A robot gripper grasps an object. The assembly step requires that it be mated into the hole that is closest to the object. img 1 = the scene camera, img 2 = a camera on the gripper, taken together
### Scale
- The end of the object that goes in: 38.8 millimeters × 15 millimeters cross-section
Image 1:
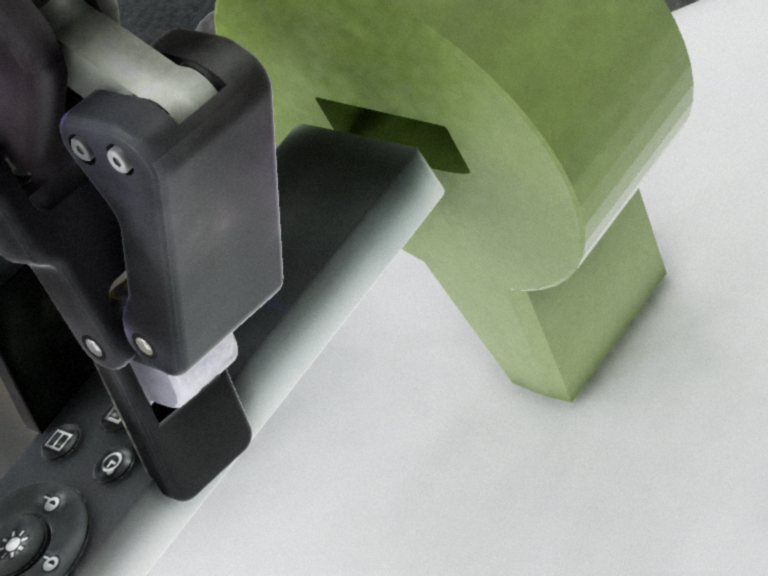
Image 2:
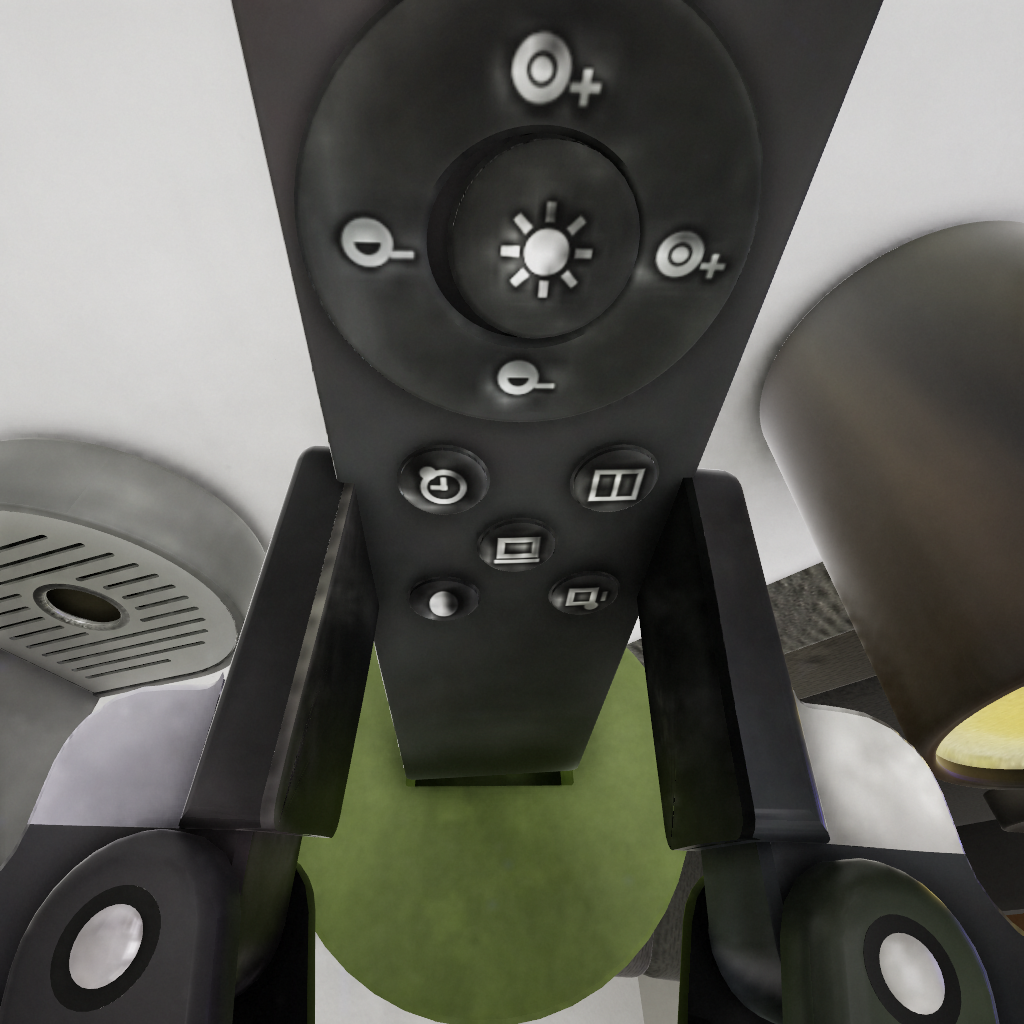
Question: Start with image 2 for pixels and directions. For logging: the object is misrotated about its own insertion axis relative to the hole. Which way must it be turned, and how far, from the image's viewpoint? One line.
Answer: clockwise 3 degrees
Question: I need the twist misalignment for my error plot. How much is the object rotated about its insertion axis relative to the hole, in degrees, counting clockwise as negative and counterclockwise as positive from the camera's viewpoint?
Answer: 3°
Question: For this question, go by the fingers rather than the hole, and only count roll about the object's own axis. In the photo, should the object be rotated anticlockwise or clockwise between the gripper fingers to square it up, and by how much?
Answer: It should be rotated 5° clockwise between the fingers.
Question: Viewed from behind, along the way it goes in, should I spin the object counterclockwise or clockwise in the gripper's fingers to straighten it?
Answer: clockwise
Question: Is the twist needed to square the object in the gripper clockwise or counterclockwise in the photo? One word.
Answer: clockwise
